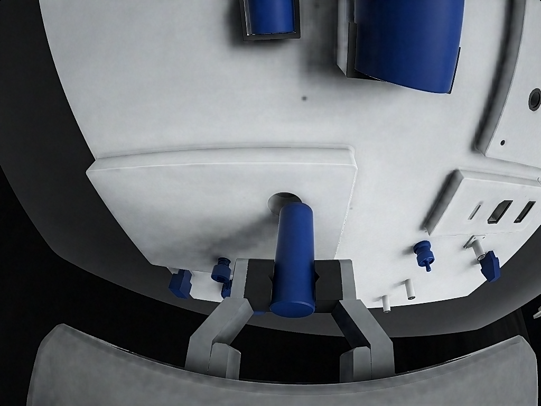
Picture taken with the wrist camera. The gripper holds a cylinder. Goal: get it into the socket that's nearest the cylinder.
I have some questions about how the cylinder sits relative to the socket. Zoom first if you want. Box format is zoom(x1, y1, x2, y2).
zoom(190, 170, 350, 330)
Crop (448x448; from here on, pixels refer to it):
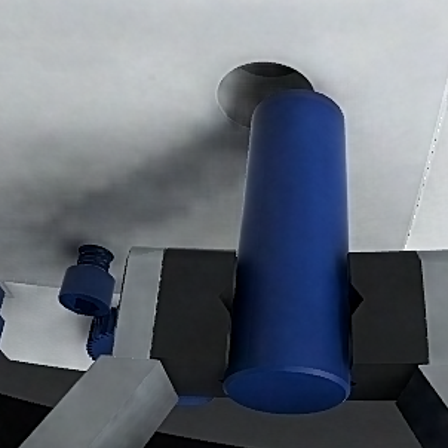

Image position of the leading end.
[298, 121]

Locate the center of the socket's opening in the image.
[265, 98]

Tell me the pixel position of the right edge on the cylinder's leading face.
[344, 124]

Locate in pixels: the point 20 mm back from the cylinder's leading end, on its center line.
[295, 212]

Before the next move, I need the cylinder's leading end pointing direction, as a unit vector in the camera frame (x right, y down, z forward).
[0.10, -0.67, 0.74]

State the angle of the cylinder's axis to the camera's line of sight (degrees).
44 deg

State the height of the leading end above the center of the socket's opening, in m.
0.0018 m

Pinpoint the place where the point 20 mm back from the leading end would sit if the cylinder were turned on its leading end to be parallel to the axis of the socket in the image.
[294, 217]

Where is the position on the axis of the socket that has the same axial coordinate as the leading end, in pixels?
[265, 105]

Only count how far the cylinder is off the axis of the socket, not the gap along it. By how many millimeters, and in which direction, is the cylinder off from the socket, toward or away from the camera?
3.6 mm away from the camera

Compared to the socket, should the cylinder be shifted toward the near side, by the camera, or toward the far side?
Toward the near side, 3.6 mm.

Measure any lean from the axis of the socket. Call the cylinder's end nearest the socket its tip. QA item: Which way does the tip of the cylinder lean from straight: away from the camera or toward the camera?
The tip leans 4° away from the camera.

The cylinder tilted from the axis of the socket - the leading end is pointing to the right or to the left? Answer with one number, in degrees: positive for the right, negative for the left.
0
